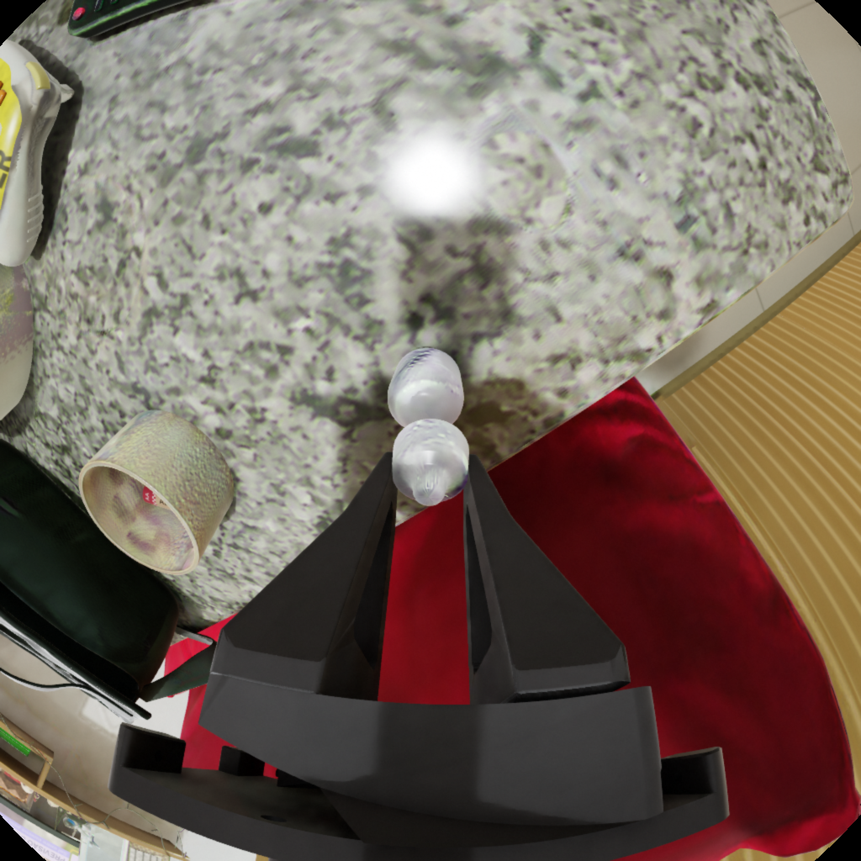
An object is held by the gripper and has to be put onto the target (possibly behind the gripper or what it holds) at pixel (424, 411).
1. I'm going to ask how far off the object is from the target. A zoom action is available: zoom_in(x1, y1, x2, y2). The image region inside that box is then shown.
zoom_in(330, 370, 500, 540)
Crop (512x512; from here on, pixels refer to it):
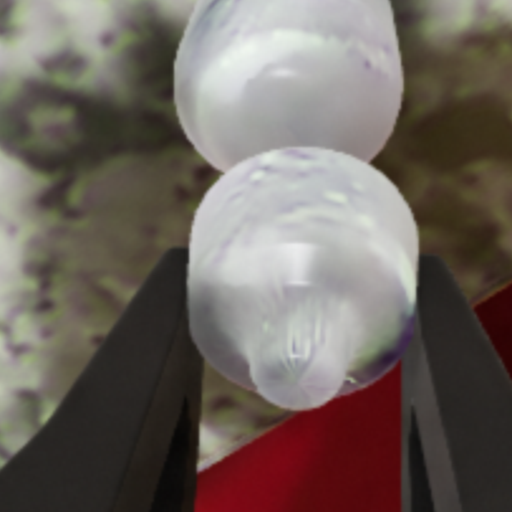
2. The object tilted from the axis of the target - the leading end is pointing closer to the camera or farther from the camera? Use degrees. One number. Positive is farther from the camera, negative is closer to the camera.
-3
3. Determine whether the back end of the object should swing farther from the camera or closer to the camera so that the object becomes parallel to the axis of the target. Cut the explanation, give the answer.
Closer
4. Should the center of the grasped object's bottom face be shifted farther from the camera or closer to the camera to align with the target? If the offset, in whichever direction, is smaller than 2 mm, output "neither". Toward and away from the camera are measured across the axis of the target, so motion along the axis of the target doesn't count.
Farther
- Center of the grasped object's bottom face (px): [305, 236]
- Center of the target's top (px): [283, 123]
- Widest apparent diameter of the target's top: 139 px
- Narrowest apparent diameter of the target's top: 121 px
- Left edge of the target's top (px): [213, 118]
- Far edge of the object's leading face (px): [297, 320]
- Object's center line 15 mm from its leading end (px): [299, 337]
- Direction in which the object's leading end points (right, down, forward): [0.03, -0.58, 0.81]
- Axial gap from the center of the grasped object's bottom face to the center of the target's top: 26.8 mm
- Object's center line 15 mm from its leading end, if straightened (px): [299, 330]
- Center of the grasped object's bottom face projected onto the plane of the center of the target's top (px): [312, 108]
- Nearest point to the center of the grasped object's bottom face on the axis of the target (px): [270, 253]
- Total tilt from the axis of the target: 3°
